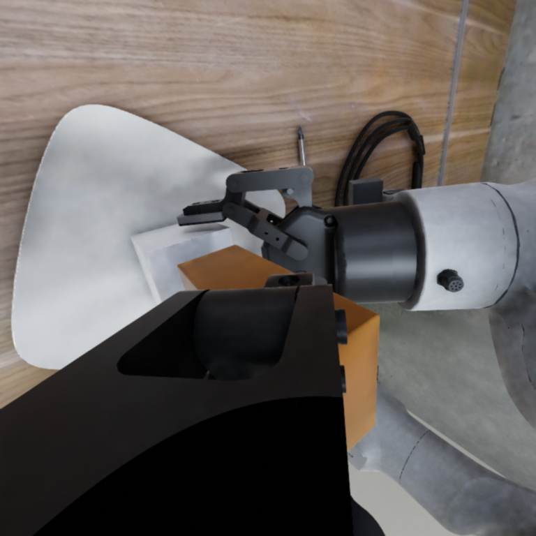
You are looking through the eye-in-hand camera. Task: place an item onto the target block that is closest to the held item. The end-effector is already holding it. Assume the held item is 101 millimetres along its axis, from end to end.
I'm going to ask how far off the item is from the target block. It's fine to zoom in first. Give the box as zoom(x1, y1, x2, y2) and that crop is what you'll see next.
zoom(50, 180, 250, 380)
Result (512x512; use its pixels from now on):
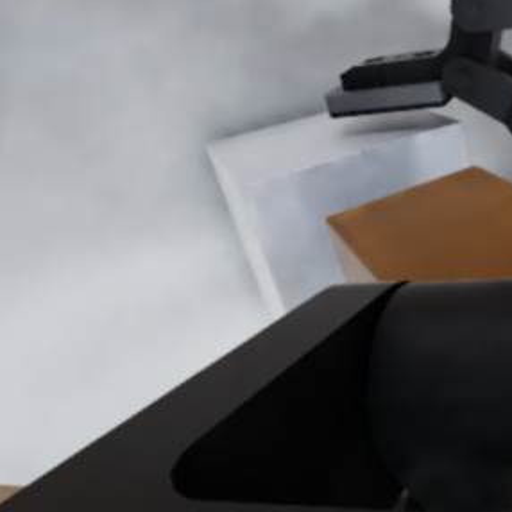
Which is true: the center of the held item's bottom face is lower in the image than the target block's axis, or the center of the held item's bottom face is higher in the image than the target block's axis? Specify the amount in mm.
5 mm higher
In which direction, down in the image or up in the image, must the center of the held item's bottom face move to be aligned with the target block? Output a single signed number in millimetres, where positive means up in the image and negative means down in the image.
-5
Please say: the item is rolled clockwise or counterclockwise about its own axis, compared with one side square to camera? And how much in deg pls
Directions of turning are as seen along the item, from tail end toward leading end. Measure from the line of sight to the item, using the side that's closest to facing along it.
26 degrees clockwise
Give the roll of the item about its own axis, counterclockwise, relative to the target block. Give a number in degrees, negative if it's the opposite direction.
1
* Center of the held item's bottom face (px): (431,289)
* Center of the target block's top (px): (388,251)
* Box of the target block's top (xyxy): [238, 119, 500, 387]
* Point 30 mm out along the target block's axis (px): (429,286)
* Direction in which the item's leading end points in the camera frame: [-0.54, -0.29, 0.79]
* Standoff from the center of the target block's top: 42 mm
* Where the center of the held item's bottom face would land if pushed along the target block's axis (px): (373,240)
